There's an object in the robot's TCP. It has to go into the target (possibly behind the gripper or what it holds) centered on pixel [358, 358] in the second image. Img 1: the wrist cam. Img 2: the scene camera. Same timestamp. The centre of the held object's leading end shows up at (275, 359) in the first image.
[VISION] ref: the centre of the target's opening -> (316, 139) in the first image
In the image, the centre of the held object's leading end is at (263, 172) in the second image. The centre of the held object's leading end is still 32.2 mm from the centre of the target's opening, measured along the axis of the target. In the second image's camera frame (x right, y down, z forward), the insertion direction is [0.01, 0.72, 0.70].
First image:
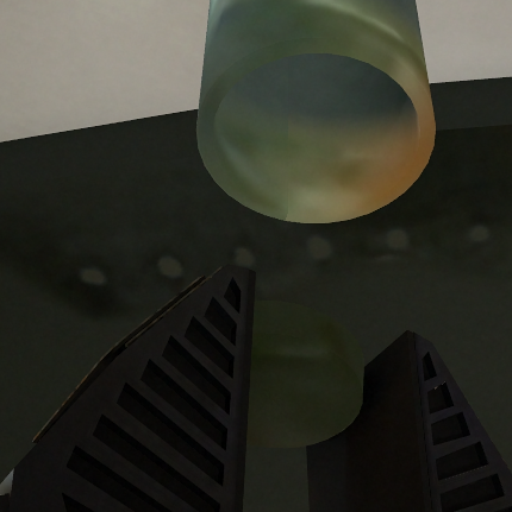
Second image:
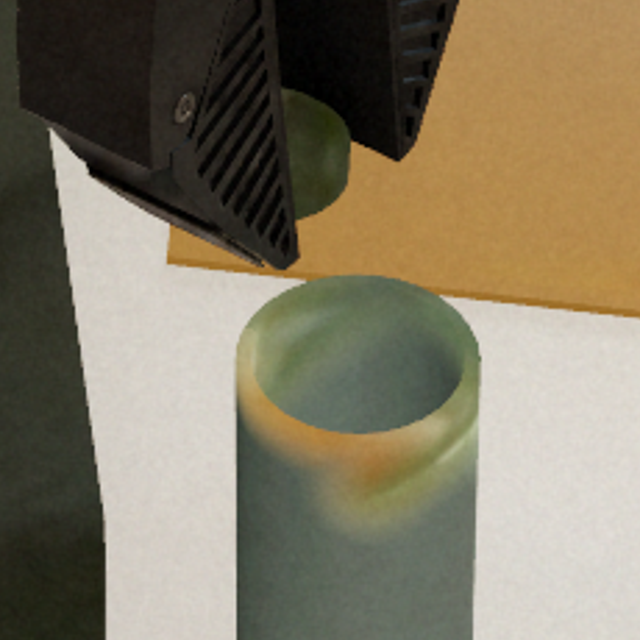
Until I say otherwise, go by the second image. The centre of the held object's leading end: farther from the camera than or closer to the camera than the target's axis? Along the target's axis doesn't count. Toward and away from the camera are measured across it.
farther

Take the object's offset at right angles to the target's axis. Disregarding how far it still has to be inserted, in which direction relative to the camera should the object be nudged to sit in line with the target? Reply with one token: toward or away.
toward

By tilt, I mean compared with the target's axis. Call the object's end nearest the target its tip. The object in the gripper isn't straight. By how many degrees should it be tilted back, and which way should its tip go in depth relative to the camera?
5°, tip away from the camera

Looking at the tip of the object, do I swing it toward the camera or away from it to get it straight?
Away
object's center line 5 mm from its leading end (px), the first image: (272, 386)
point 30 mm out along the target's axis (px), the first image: (320, 277)
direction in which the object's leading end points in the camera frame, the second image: [-0.02, 0.77, 0.63]
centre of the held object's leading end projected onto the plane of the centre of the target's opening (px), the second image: (264, 323)
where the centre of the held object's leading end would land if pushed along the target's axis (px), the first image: (277, 208)
